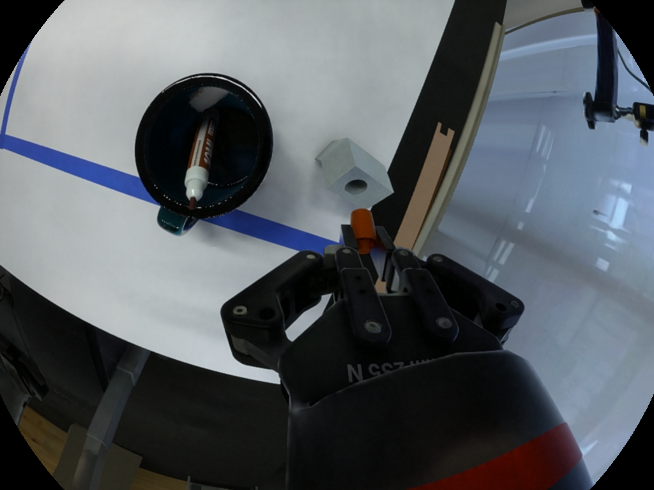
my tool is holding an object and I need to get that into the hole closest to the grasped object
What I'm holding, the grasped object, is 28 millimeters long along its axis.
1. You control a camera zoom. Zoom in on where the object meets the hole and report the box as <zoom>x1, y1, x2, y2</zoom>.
<zoom>260, 140, 400, 280</zoom>
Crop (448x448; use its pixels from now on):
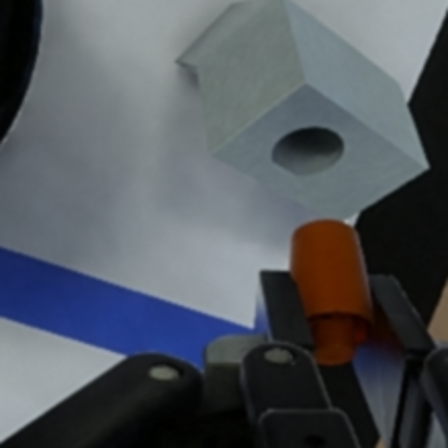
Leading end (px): (324, 238)
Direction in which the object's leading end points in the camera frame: [0.00, -0.89, 0.45]
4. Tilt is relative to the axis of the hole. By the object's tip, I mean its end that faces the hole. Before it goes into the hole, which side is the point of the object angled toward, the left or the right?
It's angled toward the right.
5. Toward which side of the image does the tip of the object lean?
Right
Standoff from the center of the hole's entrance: 33.2 mm
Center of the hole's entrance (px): (307, 152)
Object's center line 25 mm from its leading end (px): (332, 341)
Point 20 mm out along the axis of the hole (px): (322, 214)
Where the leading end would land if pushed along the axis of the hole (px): (298, 127)
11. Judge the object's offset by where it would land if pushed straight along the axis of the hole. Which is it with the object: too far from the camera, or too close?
Too close to the camera, 9.8 mm.
